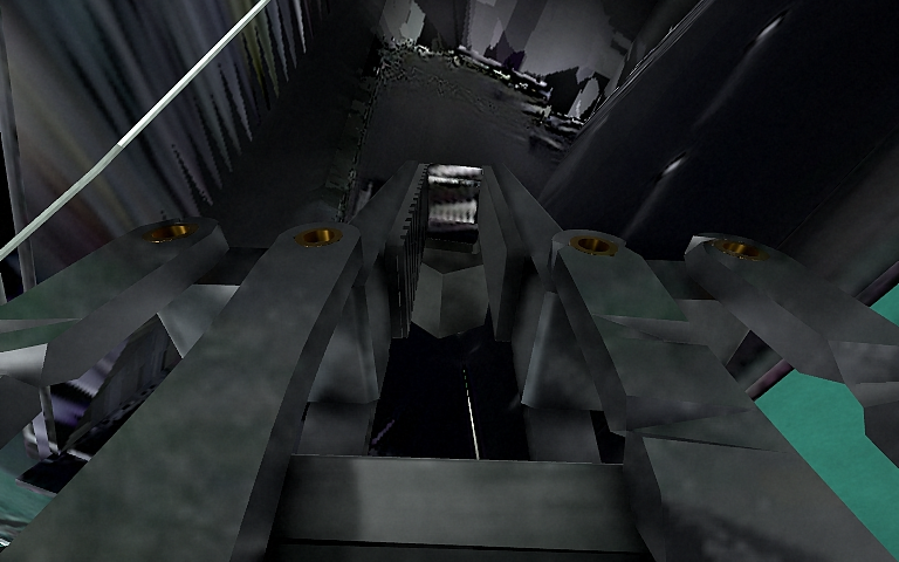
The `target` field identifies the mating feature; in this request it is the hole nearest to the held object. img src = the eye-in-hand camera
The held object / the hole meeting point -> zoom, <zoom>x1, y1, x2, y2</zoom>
<zoom>400, 120, 550, 270</zoom>
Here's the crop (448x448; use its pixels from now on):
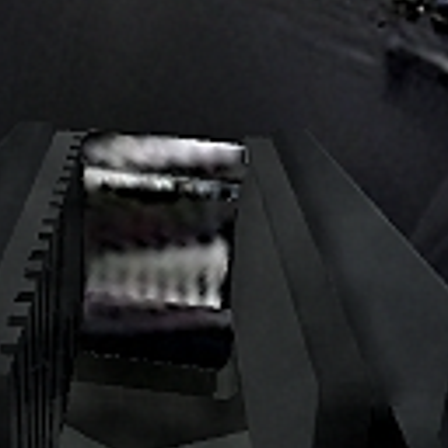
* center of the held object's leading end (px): (151, 339)
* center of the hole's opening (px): (148, 353)
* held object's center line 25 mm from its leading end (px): (169, 160)
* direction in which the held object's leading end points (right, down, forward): [-0.08, 0.65, 0.75]
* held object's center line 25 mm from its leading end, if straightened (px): (166, 148)
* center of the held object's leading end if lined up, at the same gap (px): (150, 337)
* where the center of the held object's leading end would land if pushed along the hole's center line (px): (149, 355)
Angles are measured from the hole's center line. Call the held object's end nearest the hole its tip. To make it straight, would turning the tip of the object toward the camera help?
Yes
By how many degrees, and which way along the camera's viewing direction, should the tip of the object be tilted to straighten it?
6° toward the camera
